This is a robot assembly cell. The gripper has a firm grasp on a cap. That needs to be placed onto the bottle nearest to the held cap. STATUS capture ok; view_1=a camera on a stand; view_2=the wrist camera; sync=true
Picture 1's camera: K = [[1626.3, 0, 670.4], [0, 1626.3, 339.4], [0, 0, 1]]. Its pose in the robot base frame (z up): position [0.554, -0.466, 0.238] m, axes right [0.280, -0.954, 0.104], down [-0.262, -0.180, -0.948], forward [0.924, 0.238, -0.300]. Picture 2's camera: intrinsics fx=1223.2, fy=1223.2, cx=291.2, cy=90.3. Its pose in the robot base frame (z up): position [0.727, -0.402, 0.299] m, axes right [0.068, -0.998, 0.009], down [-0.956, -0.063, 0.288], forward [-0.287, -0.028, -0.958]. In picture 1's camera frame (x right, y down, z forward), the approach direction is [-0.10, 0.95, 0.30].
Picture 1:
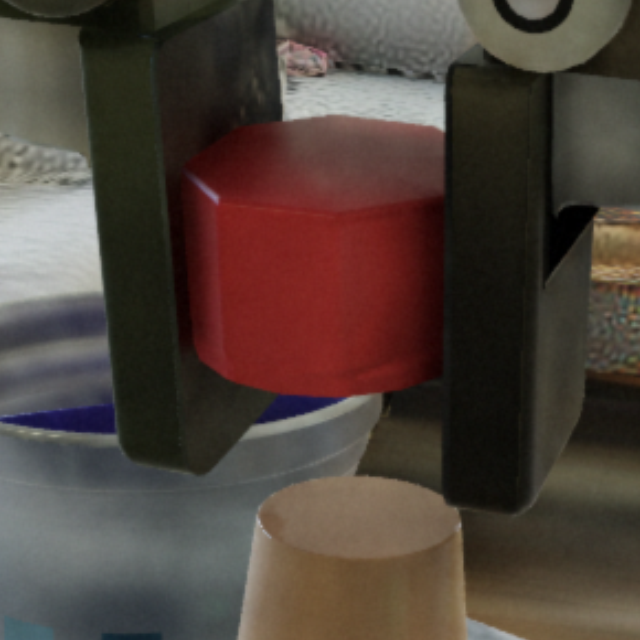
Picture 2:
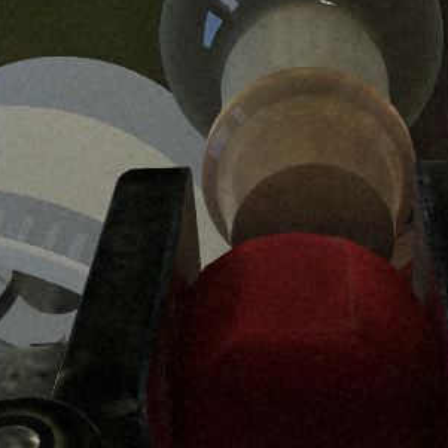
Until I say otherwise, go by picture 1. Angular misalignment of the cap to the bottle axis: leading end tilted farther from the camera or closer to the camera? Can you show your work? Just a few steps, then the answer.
Leading end at [340, 332]
10 mm back along its center line: [337, 219]
If it were straight, that would be at [345, 215]
The difference has a component of 3.6 px closer to the camera
At about 3.02 px/mm, that's 3.6 / 3.02 = 1.2 mm
Its back end leans asin(1.2 / 10) = 7° that way, so its leading end points farther from the camera
Answer: farther
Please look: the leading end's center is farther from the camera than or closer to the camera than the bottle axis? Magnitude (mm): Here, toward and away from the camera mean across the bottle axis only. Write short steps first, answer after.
Picture 1: leading end at [340, 332], bottle at [360, 514]
Picture 2: leading end at [300, 340], bottle at [313, 240]
Let g be the gap along the axis, d the offset away from picture 1's camera, and s the offset to the right in picture 1
s ≈ -2.4 mm
In picture 1 it looks 15.0 mm out along the axis: 0.91 g + 0.41 d = 15.0
In picture 2 it looks 9.3 mm out along the axis: 0.4 g - 0.87 d - 0.29 s = 9.3
Solving: g = 17.3 mm, d = -1.9 mm
Answer: closer, 1.9 mm
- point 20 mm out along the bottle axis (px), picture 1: [371, 296]
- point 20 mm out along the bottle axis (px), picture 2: [318, 329]
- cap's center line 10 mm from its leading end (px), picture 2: [301, 410]
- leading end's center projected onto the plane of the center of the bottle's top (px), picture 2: [298, 262]
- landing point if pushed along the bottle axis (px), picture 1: [331, 522]
